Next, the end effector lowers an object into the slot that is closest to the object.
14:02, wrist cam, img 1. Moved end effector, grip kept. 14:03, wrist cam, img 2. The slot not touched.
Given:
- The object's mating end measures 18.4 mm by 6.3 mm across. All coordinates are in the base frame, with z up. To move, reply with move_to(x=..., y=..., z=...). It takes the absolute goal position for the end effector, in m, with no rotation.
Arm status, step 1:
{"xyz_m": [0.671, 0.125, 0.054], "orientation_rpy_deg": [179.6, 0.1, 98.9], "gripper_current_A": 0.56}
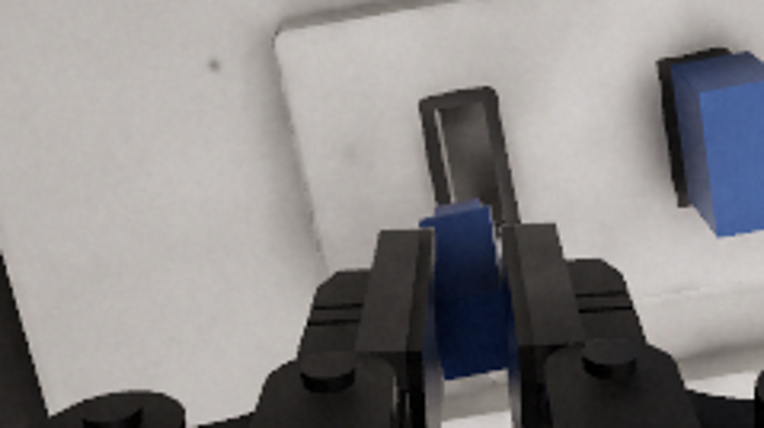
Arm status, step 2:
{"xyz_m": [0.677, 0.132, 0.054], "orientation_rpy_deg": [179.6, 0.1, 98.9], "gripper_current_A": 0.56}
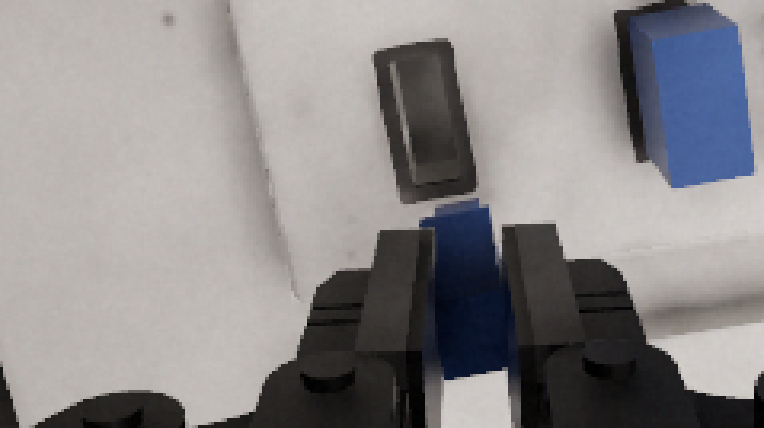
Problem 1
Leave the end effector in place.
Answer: move_to(x=0.677, y=0.132, z=0.054)
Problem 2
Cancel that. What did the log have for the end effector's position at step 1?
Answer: [0.671, 0.125, 0.054]
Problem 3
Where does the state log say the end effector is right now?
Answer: [0.677, 0.132, 0.054]
